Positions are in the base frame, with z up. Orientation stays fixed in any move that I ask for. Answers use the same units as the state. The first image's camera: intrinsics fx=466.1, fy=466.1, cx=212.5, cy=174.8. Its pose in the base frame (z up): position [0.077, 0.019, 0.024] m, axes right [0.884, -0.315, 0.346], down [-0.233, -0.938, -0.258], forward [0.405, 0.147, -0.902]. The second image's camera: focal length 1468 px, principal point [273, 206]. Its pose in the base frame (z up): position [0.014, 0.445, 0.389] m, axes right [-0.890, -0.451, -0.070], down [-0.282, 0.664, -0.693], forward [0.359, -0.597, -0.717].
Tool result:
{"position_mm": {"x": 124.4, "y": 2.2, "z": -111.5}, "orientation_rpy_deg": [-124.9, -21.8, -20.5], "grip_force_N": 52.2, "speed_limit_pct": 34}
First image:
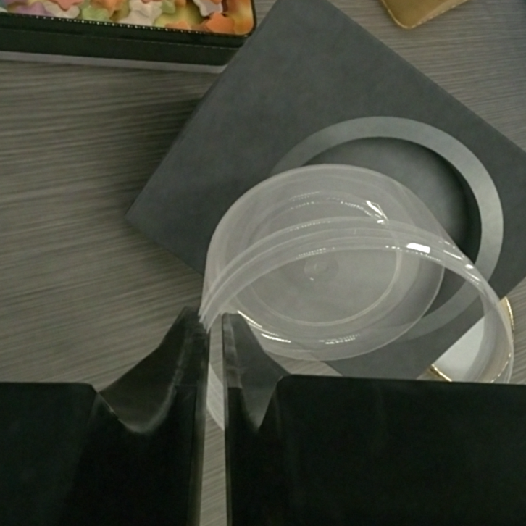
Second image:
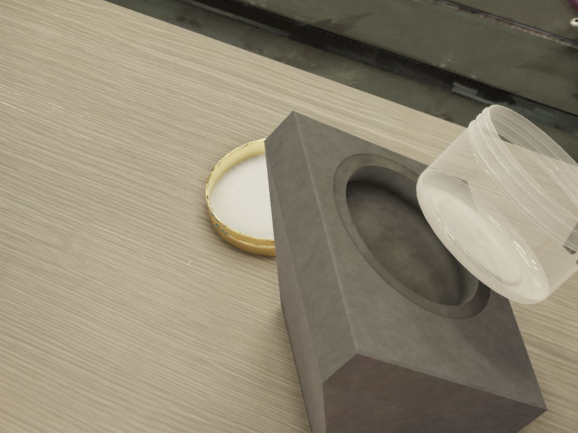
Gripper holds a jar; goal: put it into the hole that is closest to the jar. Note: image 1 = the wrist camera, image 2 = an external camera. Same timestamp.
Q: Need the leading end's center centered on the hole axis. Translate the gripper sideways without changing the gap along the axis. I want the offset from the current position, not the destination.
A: {"x": 18.7, "y": -7.1, "z": 10.5}
